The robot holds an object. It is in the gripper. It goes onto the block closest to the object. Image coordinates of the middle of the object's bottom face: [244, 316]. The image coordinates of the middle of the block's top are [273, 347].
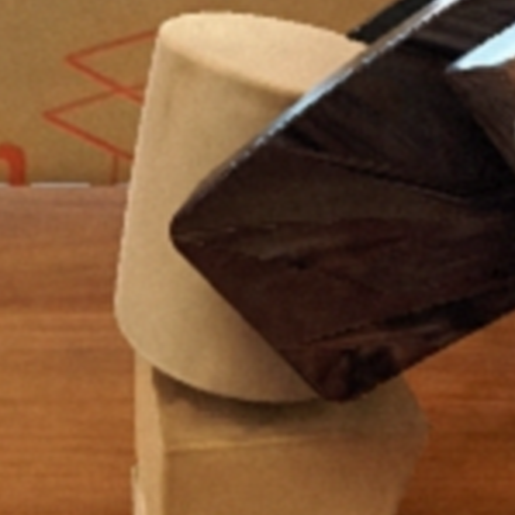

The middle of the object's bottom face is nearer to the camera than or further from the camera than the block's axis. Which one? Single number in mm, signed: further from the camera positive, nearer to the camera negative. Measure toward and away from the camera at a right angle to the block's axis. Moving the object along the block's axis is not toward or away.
0

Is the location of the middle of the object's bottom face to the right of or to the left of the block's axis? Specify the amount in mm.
4 mm left

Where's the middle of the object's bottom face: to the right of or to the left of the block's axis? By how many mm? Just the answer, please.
4 mm left

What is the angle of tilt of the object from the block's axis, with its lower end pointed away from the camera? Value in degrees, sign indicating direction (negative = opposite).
0
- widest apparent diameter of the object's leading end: 256 px
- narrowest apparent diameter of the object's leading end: 148 px
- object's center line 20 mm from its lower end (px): [291, 152]
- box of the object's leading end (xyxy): [114, 249, 367, 405]
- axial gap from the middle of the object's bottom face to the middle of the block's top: 4 mm
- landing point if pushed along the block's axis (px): [240, 342]
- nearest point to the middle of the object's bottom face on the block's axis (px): [278, 321]
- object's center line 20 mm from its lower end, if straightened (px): [270, 149]
